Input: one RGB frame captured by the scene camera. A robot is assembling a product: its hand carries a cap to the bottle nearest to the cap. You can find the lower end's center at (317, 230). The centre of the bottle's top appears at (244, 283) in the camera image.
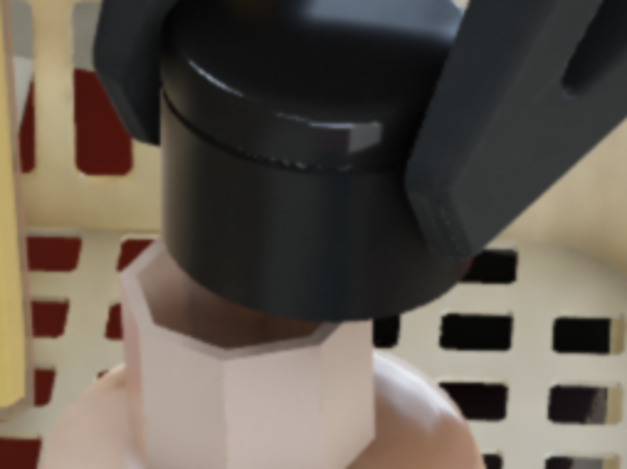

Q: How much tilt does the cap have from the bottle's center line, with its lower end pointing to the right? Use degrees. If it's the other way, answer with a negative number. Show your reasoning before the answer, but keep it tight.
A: Lower end at (317, 230)
10 mm back along its center line: (327, 130)
If it were straight, that would be at (315, 132)
The difference has a component of 11.9 px to the right
At about 12.21 px/mm, that's 11.9 / 12.21 = 1.0 mm
Its top leans asin(1.0 / 10) = 6° that way, so its lower end points to the left
=> -6

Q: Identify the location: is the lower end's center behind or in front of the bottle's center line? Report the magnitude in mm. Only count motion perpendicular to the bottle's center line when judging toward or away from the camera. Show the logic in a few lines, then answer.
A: Lower end at (317, 230), bottle at (244, 283)
Gap along the axis ≈ 8.6 mm
Pushed straight on, it lands at (319, 313)
Its miss has a component of 32.5 px toward the viewer
Scale that way ≈ 7.03 px/mm
Offset = 32.5 / 7.03 = 4.6 mm
=> 4.6 mm in front

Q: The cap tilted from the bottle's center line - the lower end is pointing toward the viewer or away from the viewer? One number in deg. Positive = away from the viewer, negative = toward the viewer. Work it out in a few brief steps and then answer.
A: Lower end at (317, 230)
10 mm back along its center line: (327, 130)
If it were straight, that would be at (315, 132)
The difference has a component of 2.1 px away from the viewer
At about 6.94 px/mm, that's 2.1 / 6.94 = 0.3 mm
Its top leans asin(0.3 / 10) = 2° that way, so its lower end points toward the viewer
=> -2

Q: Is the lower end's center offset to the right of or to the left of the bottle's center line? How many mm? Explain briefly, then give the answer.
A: Lower end at (317, 230), bottle at (244, 283)
Gap along the axis ≈ 8.6 mm
Pushed straight on, it lands at (319, 313)
Its miss has a component of 74.0 px to the right
Scale that way ≈ 11.78 px/mm
Offset = 74.0 / 11.78 = 6.3 mm
=> 6.3 mm right

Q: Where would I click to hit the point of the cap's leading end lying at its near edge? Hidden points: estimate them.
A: (321, 322)

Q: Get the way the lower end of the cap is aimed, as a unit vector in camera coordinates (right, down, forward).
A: [-0.03, 0.80, 0.60]
